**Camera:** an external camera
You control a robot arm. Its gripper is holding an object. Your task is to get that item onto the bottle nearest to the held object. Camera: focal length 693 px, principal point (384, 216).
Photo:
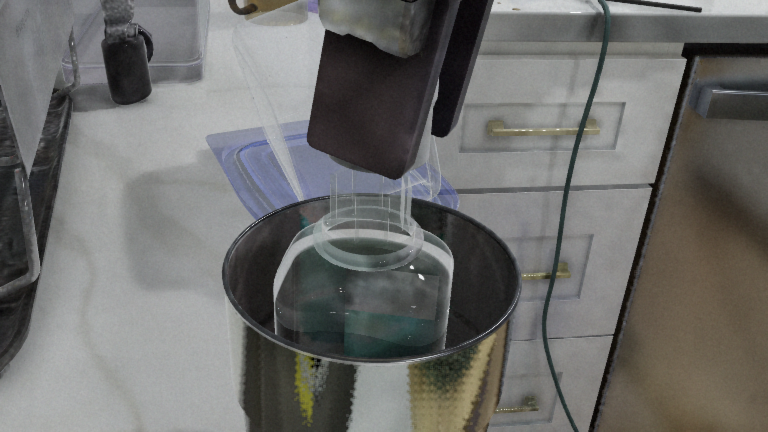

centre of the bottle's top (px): (370, 180)
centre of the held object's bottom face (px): (377, 152)
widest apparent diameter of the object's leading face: 103 px
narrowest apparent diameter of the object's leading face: 42 px
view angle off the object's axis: 66 degrees
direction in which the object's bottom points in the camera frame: [-0.07, 0.87, 0.49]
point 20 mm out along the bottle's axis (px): (373, 89)
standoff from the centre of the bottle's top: 1.6 mm
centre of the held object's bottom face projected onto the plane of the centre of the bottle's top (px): (377, 158)

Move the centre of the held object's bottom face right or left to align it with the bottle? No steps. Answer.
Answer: left

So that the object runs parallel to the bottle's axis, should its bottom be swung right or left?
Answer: right

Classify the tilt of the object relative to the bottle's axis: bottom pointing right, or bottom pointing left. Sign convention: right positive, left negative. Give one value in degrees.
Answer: -2

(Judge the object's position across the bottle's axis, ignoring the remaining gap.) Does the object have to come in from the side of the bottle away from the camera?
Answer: Yes
